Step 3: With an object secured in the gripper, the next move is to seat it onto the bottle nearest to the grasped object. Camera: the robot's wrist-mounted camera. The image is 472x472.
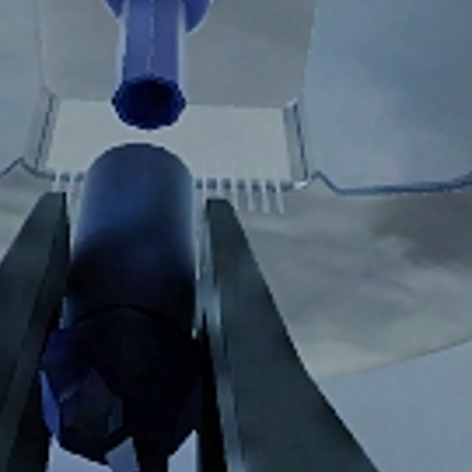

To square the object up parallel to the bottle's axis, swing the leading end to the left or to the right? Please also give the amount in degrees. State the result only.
0°
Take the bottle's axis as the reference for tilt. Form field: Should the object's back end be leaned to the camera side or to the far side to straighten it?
The back end should be leaned 14° to the far side.
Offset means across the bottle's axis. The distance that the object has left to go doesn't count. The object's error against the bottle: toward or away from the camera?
Toward
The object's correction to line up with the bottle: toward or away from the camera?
Away
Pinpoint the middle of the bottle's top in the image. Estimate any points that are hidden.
[148, 103]
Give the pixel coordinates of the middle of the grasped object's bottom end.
[138, 191]
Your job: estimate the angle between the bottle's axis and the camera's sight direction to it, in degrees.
41
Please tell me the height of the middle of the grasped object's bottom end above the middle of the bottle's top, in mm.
27.9
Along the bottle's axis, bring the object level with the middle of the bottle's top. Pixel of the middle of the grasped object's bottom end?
[147, 92]
